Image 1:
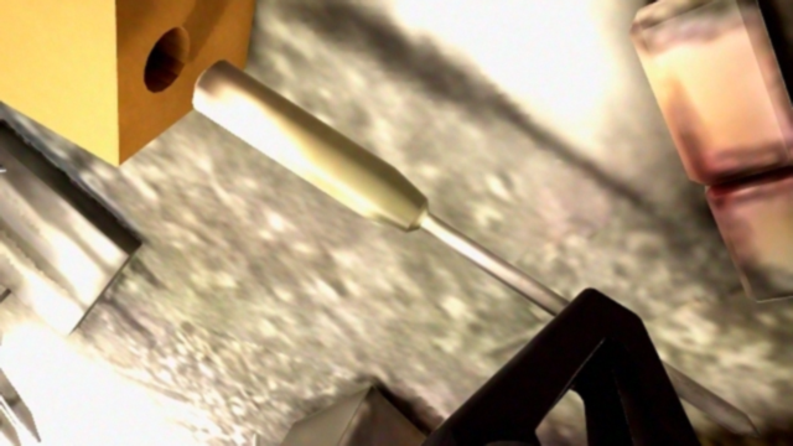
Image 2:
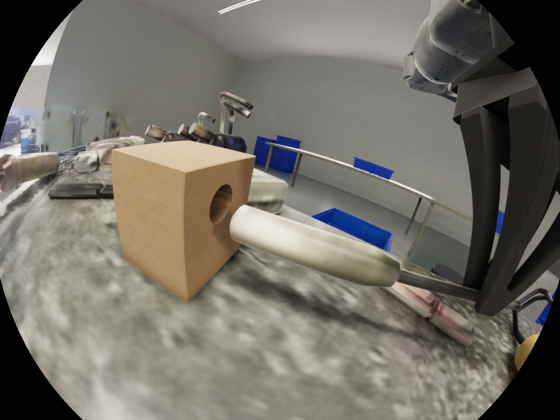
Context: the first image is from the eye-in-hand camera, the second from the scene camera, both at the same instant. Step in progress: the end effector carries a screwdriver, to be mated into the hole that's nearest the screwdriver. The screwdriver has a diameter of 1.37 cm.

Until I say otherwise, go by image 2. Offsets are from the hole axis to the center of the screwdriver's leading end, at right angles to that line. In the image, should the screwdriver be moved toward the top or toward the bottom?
Top

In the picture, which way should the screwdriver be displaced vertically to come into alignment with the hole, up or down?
Up

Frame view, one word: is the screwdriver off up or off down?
down

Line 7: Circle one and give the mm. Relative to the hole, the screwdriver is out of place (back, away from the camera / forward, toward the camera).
Forward, toward the camera, 0.9 mm

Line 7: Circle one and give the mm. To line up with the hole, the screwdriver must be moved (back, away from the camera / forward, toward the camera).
Back, away from the camera, 0.9 mm

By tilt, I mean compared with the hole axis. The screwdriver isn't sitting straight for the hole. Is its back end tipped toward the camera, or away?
Toward

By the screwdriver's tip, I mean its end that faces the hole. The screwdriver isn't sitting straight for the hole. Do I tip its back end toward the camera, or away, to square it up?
Away

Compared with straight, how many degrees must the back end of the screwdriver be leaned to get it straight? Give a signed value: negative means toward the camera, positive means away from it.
+3.6°
